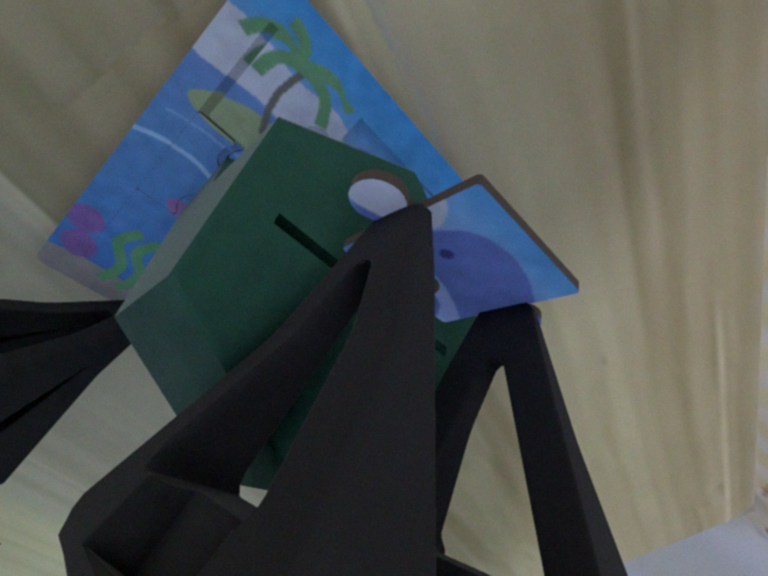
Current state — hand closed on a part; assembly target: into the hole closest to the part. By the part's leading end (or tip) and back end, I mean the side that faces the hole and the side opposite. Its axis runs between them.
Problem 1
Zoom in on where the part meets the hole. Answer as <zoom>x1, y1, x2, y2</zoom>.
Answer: <zoom>190, 150, 600, 560</zoom>
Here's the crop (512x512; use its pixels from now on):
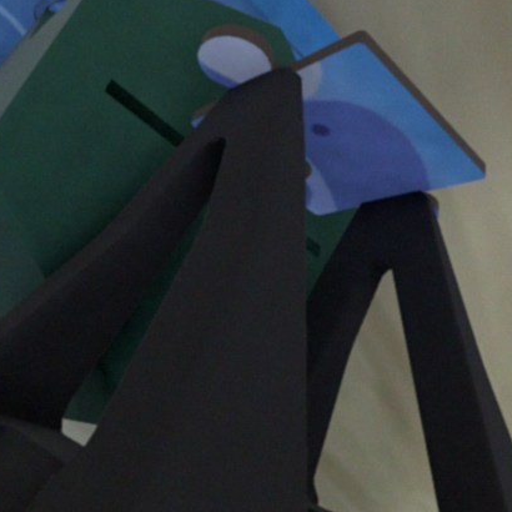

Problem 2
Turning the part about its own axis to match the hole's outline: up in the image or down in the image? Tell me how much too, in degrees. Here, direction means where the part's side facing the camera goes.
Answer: Up, 4 deg

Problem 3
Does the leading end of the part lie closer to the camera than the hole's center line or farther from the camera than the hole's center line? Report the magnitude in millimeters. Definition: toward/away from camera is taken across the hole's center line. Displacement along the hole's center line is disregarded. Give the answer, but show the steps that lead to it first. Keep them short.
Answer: Leading end at (260, 168), hole at (228, 180)
Gap along the axis ≈ 7.1 mm
Pushed straight in, it lands at (237, 176)
Its miss has a component of 10.3 px farther from the camera
Scale that way ≈ 3.18 px/mm
Offset = 10.3 / 3.18 = 3.2 mm
So: Farther, 3.2 mm

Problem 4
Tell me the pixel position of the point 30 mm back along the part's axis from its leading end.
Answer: (382, 128)

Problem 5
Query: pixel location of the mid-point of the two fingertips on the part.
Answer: (338, 143)

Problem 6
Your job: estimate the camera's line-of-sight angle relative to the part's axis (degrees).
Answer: 48 deg

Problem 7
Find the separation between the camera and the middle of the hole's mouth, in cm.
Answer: 11.6 cm

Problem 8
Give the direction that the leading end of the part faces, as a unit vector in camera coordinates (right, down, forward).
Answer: [-0.69, 0.23, 0.69]

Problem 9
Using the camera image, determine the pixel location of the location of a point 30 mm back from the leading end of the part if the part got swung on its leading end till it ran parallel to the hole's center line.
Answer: (381, 127)

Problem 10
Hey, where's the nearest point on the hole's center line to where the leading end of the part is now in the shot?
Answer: (250, 172)
